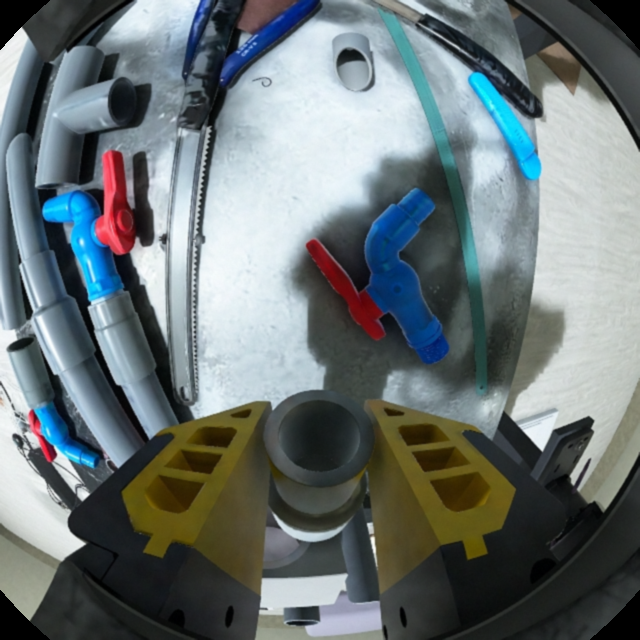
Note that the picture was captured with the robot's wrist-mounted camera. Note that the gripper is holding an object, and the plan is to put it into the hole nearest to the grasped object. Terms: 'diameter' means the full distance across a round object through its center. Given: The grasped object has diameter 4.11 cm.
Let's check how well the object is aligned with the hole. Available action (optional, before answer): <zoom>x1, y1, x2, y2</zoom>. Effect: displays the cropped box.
<zoom>160, 280, 500, 620</zoom>
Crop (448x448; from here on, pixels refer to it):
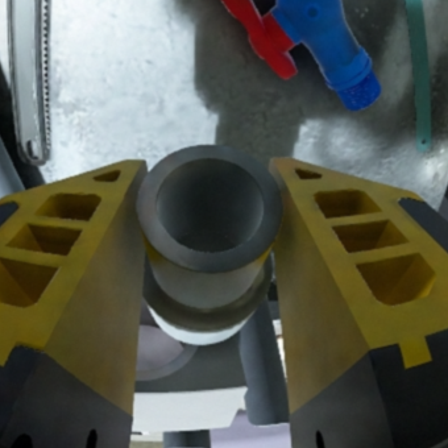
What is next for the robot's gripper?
Tilt the object's tail end 2.9° right and 21.7° to the far side, pivoting on its leading end. Move the object 25.0 mm left and 9.3 mm to the near side. Then guide it straight in.
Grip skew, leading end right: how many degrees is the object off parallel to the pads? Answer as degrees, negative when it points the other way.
-3.2
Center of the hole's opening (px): (136, 325)
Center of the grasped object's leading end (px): (200, 295)
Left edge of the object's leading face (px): (148, 295)
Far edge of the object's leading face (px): (198, 249)
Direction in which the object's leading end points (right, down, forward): [-0.05, 0.76, 0.64]
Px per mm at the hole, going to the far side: 2.0
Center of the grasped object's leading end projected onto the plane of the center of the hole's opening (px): (199, 309)
